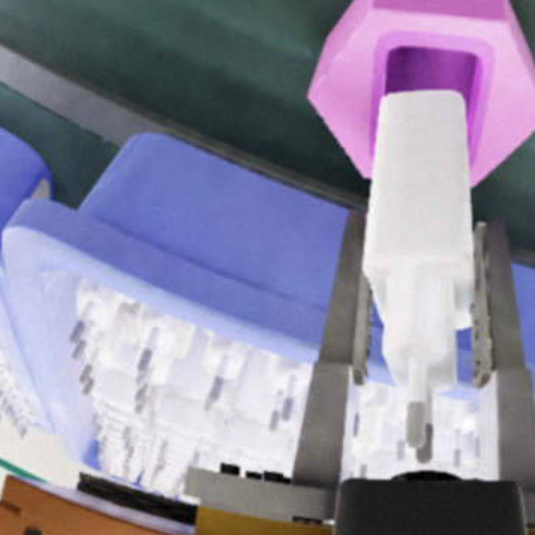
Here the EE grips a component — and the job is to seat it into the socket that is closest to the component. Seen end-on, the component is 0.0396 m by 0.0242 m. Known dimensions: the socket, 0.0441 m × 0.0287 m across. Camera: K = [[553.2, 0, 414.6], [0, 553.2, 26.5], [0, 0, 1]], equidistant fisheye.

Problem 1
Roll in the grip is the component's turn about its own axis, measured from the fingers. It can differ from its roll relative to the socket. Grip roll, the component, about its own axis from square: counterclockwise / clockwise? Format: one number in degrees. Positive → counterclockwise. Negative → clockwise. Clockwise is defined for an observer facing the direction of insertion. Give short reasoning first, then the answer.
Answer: Across its leading end, its midline runs from [386, 139] to [466, 135]
Square in the fingers, that would run from [386, 135] to [466, 139]
So it's rolled about 8° counterclockwise
So: +8
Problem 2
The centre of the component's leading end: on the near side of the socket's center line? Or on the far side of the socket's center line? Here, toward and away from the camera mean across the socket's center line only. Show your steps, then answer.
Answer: Leading end at [426, 137], socket at [428, 109]
Gap along the axis ≈ 6.4 mm
Pushed straight in, it lands at [427, 124]
Its miss has a component of 14.5 px to the far side
Scale that way ≈ 2.55 px/mm
Offset = 14.5 / 2.55 = 5.7 mm
So: far side
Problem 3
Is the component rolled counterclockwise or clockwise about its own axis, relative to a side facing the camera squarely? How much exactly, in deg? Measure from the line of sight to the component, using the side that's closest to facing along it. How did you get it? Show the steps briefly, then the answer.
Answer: Across its leading end, its midline runs from [386, 139] to [466, 135]
Square to the camera, that would run from [386, 136] to [466, 137]
So it's rolled about 6° counterclockwise
So: 6° counterclockwise
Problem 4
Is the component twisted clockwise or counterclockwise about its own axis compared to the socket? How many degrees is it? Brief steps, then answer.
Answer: Across its leading end, its midline runs from [386, 139] to [466, 135]
Matched to the socket, that would run from [386, 134] to [466, 140]
So it's rolled about 11° counterclockwise
So: 11° counterclockwise
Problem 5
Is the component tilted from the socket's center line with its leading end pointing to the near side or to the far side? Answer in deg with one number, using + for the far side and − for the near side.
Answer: -6
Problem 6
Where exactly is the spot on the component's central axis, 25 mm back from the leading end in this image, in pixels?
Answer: [425, 203]
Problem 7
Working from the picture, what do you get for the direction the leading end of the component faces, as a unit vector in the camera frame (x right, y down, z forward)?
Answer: [0.03, -0.57, 0.82]
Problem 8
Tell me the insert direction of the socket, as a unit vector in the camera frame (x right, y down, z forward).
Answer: [0.04, -0.48, 0.87]
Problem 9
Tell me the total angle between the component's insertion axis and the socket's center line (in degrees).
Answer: 6
